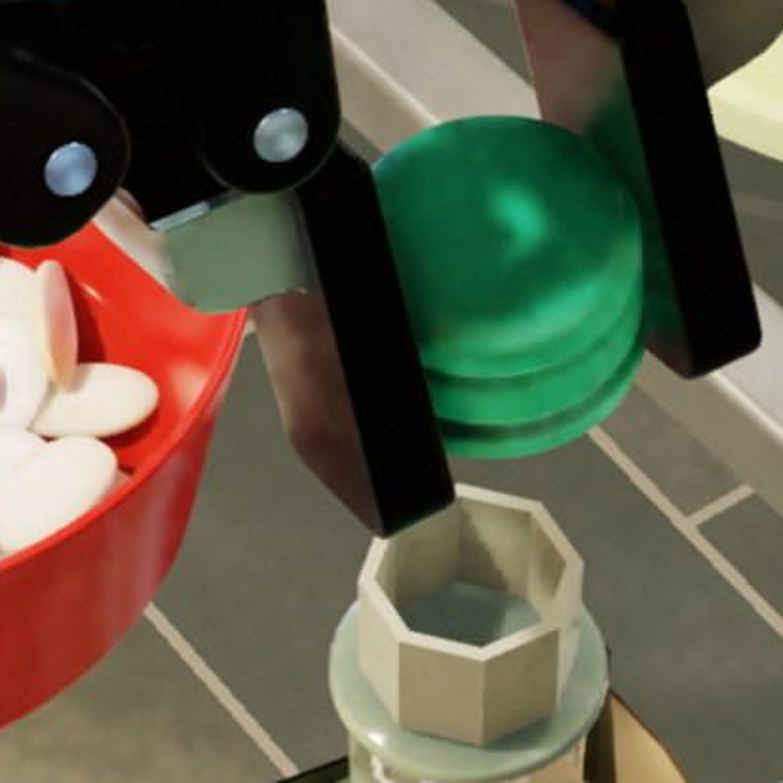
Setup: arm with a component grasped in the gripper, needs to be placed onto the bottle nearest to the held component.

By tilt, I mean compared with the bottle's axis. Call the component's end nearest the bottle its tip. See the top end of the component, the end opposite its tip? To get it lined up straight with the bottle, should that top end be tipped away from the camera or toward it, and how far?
Away from the camera, 3 degrees.
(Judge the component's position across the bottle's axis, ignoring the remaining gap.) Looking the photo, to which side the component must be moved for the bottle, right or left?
Left
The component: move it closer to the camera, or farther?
Closer
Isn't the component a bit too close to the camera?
No
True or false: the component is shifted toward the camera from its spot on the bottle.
False
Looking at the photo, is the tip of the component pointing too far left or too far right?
It's pointing too far right.
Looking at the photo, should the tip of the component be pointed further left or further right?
It should be pointed further left.
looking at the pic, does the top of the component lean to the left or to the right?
left
